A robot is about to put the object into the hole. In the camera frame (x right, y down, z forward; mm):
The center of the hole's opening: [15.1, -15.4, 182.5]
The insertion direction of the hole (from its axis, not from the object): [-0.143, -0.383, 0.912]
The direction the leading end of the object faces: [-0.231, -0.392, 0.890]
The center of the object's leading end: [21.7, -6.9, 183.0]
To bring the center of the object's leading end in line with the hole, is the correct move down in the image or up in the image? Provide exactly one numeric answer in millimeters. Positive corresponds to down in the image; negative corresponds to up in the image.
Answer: -8.0
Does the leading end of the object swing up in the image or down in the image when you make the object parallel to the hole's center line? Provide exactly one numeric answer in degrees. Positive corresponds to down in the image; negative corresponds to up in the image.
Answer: 1
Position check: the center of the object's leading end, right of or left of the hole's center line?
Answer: right
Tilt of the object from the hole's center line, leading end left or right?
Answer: left
